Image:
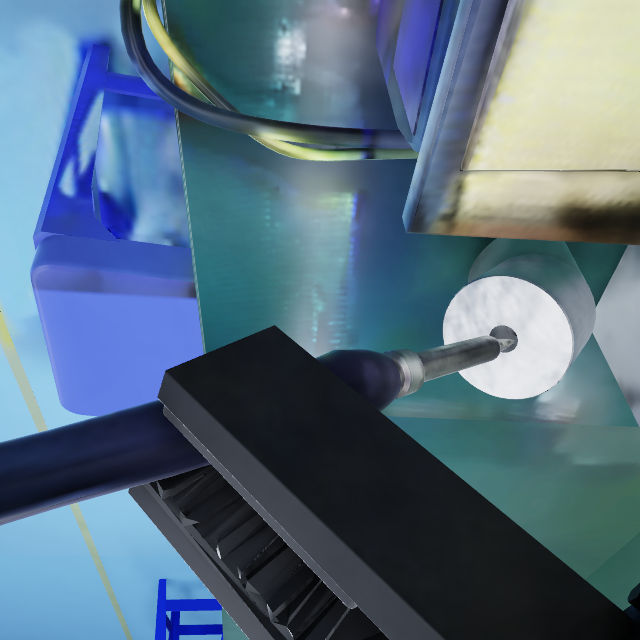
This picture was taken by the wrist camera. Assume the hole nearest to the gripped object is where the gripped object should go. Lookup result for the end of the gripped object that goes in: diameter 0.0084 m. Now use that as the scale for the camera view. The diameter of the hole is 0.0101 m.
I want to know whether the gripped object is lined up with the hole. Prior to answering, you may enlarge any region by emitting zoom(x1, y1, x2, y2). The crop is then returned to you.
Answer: zoom(450, 280, 580, 410)
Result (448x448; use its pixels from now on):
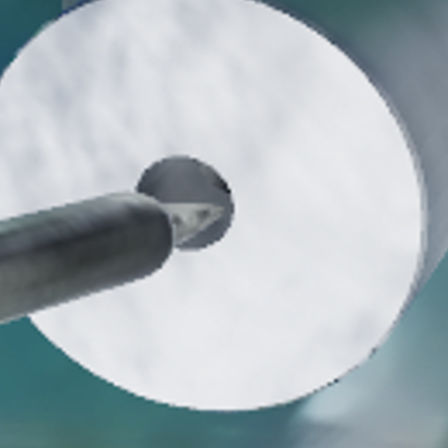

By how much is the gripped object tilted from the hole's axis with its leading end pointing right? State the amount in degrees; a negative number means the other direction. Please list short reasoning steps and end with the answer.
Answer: Leading end at (220, 210)
30 mm back along its center line: (53, 256)
If it were straight, that would be at (114, 316)
The difference has a component of 70.7 px left
At about 11.29 px/mm, that's 70.7 / 11.29 = 6.3 mm
Its tail end leans asin(6.3 / 30) = 12° that way, so its leading end points right
Answer: 12

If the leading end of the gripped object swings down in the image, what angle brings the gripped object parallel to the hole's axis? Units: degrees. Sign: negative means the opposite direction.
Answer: -7

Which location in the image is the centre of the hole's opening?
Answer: (183, 203)

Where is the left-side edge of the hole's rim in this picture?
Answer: (134, 192)

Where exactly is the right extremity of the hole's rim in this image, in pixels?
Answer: (234, 214)

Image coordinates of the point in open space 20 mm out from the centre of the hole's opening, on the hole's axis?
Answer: (114, 269)

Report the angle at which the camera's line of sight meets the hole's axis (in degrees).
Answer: 26 deg

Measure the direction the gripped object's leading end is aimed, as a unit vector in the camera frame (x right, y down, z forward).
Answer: [0.73, -0.11, 0.68]

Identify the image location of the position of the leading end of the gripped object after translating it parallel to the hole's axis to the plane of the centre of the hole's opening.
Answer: (224, 205)

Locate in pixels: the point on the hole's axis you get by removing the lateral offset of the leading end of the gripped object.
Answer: (179, 208)
